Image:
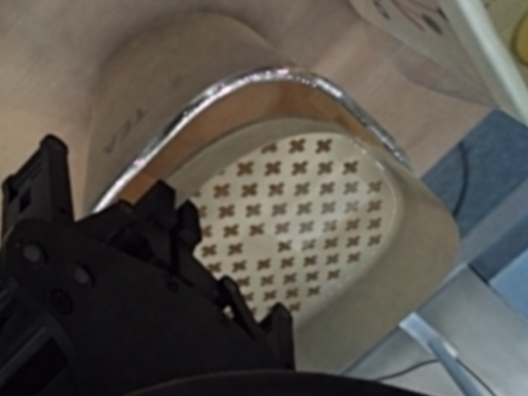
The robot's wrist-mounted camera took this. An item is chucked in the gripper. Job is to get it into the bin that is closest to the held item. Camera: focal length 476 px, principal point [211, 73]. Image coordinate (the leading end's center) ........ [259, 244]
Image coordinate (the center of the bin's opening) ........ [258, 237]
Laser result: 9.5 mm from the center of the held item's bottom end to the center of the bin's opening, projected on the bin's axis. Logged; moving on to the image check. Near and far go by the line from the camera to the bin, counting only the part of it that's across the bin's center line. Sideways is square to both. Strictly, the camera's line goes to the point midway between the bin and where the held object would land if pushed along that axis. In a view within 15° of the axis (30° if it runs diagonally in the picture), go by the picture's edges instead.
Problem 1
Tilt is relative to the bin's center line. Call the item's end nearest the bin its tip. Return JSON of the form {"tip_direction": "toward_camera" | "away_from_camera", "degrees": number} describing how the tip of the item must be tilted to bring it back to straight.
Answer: {"tip_direction": "away_from_camera", "degrees": 4}

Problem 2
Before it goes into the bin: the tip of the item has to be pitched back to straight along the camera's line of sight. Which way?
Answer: Away from the lens

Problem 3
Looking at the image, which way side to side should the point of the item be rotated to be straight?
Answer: Left

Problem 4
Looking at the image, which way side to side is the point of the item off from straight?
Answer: Right

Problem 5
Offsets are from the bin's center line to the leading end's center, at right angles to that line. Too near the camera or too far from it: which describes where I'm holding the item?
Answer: Too near the camera.

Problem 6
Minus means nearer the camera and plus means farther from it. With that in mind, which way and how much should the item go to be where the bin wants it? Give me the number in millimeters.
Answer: +6.5 mm
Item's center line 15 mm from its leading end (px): [271, 274]
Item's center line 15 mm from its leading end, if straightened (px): [272, 271]
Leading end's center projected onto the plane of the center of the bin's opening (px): [251, 229]
